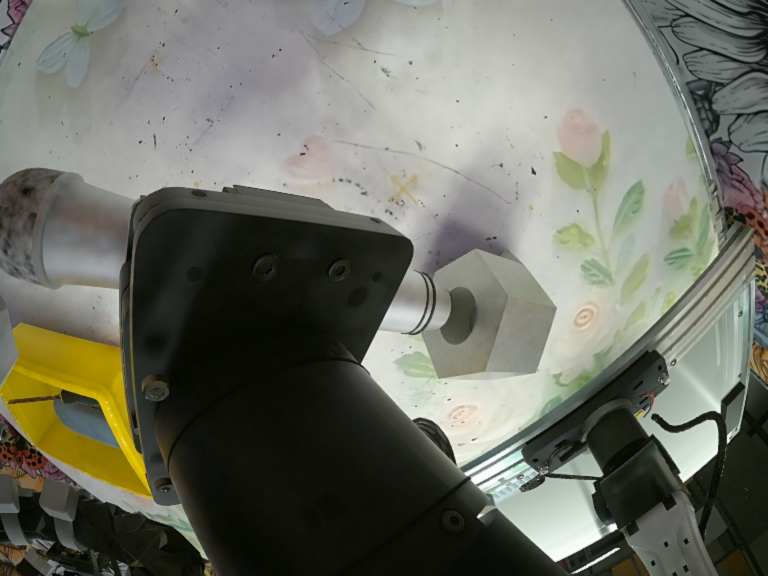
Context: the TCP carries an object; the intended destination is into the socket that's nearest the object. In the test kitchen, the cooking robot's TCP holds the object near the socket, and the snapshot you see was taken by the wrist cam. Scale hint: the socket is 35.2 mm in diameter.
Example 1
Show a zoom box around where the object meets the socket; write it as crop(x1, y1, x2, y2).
crop(360, 220, 530, 390)
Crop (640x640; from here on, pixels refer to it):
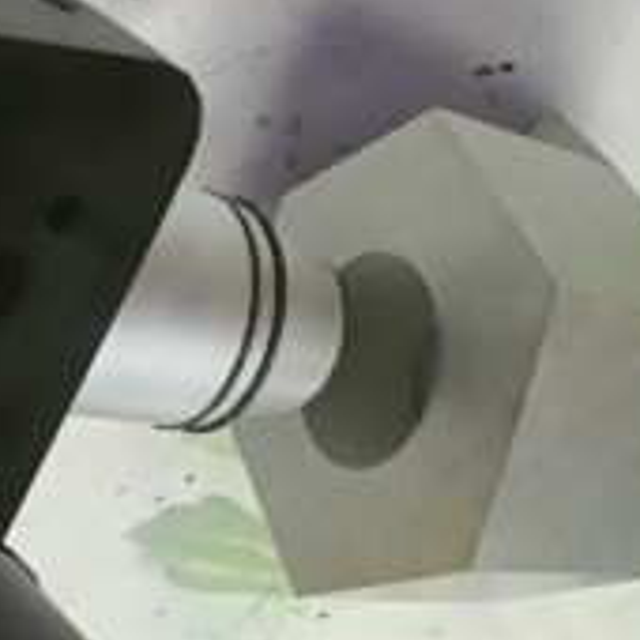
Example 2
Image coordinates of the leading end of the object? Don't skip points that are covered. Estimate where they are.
(297, 331)
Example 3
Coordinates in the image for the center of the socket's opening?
(364, 359)
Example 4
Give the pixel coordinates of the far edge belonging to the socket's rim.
(301, 348)
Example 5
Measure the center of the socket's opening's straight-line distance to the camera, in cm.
20.5 cm
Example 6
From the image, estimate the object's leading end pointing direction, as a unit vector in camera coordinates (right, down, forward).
[0.86, 0.18, 0.48]
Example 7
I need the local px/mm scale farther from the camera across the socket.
3.9
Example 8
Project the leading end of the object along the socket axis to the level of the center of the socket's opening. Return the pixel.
(375, 345)
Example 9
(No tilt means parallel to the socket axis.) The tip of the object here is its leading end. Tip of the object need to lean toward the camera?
Yes
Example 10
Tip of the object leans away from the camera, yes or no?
Yes
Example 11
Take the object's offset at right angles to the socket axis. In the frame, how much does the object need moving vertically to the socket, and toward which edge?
3 mm, toward the bottom edge
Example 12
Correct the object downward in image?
Yes
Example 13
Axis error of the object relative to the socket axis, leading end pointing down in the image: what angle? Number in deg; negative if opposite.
0.5
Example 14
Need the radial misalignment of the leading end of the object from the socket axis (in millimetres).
3 mm
